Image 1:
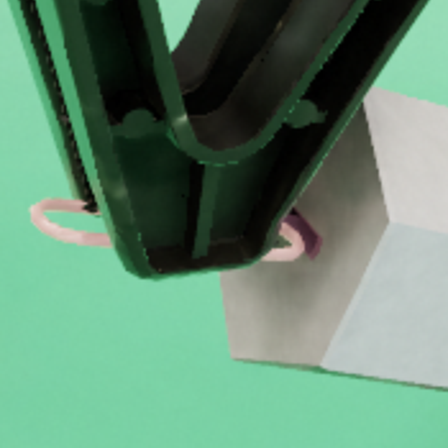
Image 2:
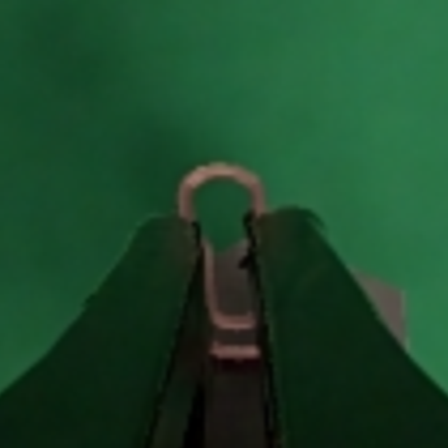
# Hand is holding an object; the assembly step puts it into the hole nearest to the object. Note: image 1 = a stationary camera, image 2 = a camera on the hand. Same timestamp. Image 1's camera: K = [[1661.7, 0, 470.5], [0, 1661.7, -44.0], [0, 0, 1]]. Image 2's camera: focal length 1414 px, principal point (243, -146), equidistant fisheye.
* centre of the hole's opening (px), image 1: (294, 223)
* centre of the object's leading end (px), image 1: (300, 238)
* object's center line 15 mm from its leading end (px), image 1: (164, 226)
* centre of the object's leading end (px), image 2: (239, 356)
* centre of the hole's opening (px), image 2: (266, 361)
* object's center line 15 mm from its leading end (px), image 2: (233, 264)
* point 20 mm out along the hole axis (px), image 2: (263, 253)
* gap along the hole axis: 0.4 mm
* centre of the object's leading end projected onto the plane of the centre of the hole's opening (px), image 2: (240, 358)
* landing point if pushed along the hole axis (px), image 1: (303, 239)
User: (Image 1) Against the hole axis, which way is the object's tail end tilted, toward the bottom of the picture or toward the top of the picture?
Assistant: down
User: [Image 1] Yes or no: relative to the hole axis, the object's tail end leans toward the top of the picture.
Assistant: no
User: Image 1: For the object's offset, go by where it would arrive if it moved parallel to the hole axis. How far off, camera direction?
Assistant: 2.2 mm too close to the camera.
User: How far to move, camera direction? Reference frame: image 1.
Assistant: 2.2 mm away from the camera.
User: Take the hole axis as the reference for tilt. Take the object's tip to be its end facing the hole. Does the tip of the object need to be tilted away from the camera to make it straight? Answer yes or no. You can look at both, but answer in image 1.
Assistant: yes
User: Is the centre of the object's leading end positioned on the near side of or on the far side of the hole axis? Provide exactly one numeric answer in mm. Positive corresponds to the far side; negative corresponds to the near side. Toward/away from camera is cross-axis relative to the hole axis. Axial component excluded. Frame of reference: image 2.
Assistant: 0.5
